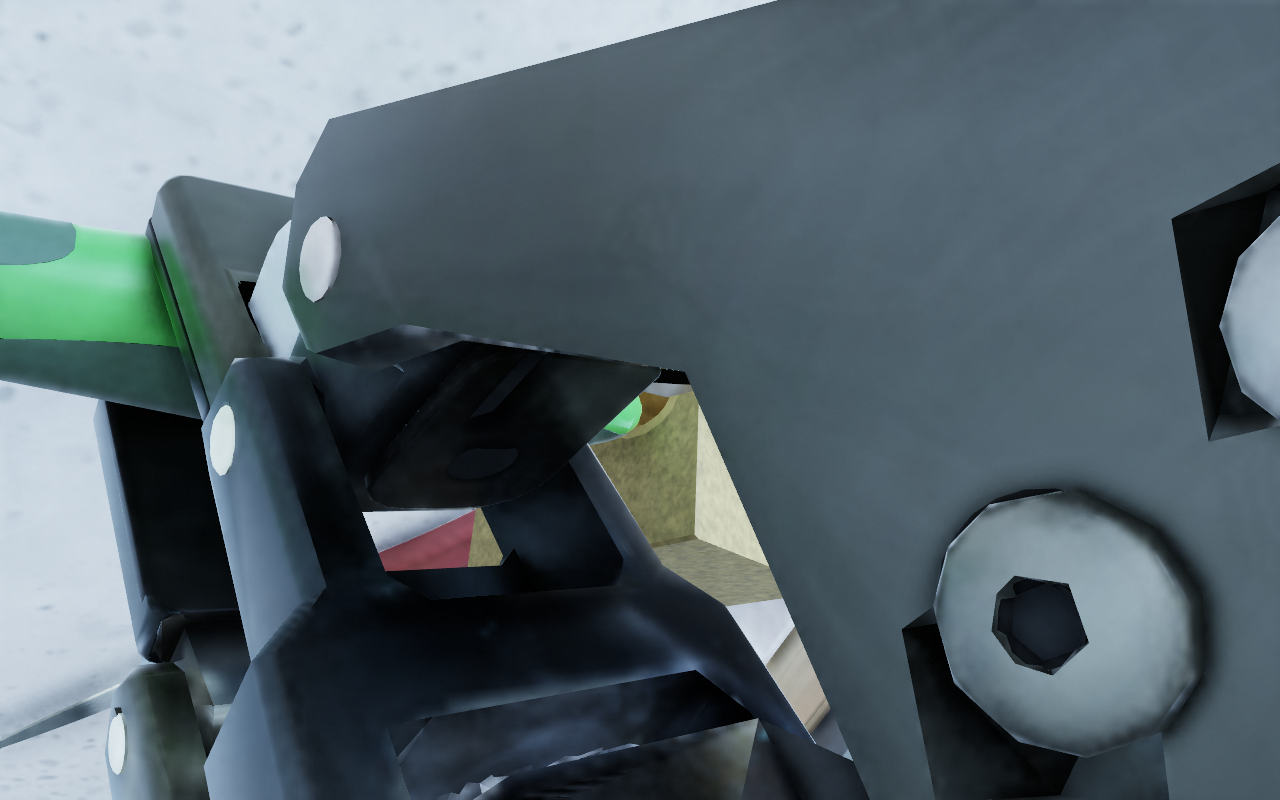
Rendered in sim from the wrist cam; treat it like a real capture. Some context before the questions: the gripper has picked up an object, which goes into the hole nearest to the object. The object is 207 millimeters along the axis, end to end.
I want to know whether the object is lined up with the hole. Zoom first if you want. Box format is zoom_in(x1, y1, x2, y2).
zoom_in(540, 260, 800, 520)
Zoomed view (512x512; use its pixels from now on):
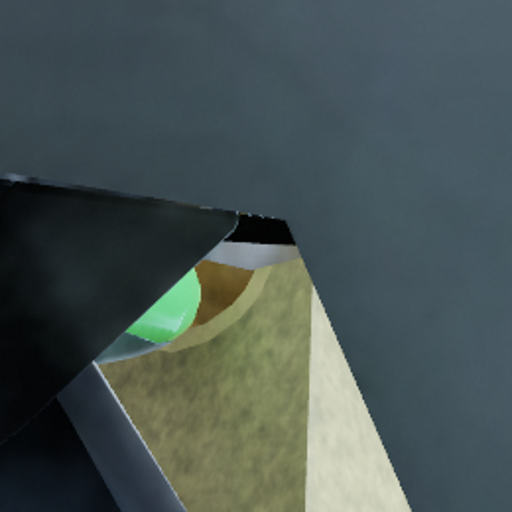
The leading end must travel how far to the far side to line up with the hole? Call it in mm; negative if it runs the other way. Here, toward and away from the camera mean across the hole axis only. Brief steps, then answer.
Leading end at [187, 298], hole at [199, 242]
Gap along the axis ≈ 3.2 mm
Pushed straight in, it lands at [214, 311]
Its miss has a component of 44.3 px to the near side
Scale that way ≈ 7.8 px/mm
Offset = 44.3 / 7.8 = 5.7 mm
Final answer: +5.7
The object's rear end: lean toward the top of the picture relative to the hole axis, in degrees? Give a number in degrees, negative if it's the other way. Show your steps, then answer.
Leading end at [187, 298]
10 mm back along its center line: [90, 281]
If it were straight, that would be at [97, 253]
The difference has a component of 28.0 px toward the bottom of the picture
At about 13.07 px/mm, that's 28.0 / 13.07 = 2.1 mm
Its rear end leans asin(2.1 / 10) = 12° that way, so its leading end points toward the top of the picture
Final answer: -12
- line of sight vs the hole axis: 51°
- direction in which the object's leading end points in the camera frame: [0.74, 0.14, 0.66]
